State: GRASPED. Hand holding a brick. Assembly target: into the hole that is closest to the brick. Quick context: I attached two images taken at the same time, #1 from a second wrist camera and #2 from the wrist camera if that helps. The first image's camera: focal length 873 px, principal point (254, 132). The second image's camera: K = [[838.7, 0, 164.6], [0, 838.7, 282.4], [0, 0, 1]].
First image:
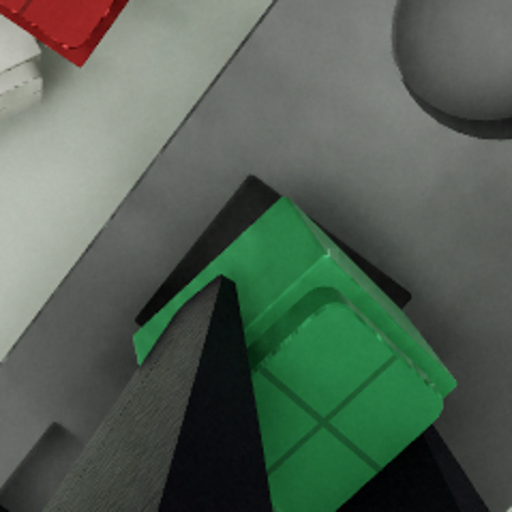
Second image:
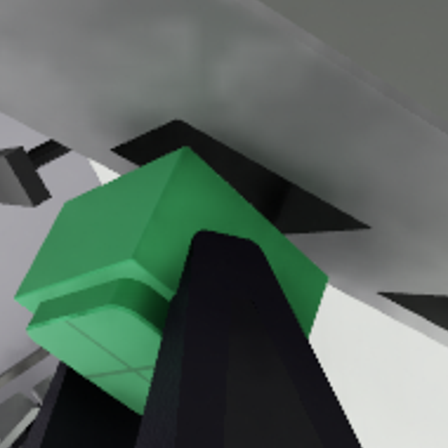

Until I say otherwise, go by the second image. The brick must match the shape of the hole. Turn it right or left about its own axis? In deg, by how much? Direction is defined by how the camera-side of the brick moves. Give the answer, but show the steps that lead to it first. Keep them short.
Across its leading end, its midline runs from (118, 176) to (257, 295)
Matched to the hole, that would run from (108, 183) to (269, 291)
So it's rolled about 11° right
Answer: 11° left

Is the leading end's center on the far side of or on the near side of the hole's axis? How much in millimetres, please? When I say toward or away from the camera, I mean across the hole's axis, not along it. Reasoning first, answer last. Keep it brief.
The second image: leading end at (191, 239), hole at (230, 186)
The first image: leading end at (274, 325), hole at (270, 308)
Let g be the gap along the axis, d the offset away from the second image's camera, and s the offset to the right in the second image
s ≈ -2.3 mm
In the second image it looks 9.9 mm out along the axis: 0.97 g + 0.25 d = 9.9
In the first image it looks 1.0 mm across the axis (right is positive): -0.99 d - 0.14 s = 1.0
Solving: g = 10.4 mm, d = -0.7 mm
Answer: 0.7 mm to the near side

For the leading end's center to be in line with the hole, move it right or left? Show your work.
Leading end at (191, 239), hole at (230, 186)
Gap along the axis ≈ 10.4 mm
Pushed straight in, it lands at (218, 179)
Its miss has a component of 14.3 px left
Scale that way ≈ 6.31 px/mm
Offset = 14.3 / 6.31 = 2.3 mm
Answer: Right

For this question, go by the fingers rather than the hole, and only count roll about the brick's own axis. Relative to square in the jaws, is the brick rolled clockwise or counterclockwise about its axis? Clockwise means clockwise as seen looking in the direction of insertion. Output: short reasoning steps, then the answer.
Across its leading end, its midline runs from (118, 176) to (257, 295)
Square in the fingers, that would run from (109, 182) to (269, 291)
So it's rolled about 10° clockwise
Answer: Clockwise

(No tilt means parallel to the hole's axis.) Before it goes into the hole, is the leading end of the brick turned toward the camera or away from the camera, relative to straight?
away

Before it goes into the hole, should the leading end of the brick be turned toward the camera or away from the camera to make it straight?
toward

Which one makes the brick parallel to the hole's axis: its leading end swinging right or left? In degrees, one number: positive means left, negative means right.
0
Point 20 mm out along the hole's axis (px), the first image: (259, 366)
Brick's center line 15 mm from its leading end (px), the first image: (302, 382)
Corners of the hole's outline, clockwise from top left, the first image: (250, 172), (414, 295), (289, 435), (132, 320)
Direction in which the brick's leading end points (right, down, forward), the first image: [-0.25, -0.33, 0.91]
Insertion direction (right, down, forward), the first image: [0.10, -0.23, 0.97]
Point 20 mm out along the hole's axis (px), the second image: (180, 301)
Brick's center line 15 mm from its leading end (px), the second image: (157, 318)
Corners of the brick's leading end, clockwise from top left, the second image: (63, 202), (186, 144), (331, 278), (195, 309)
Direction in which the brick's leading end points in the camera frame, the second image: [0.36, -0.81, 0.47]
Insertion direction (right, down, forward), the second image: [0.40, -0.91, 0.12]
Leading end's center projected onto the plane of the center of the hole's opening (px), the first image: (278, 298)
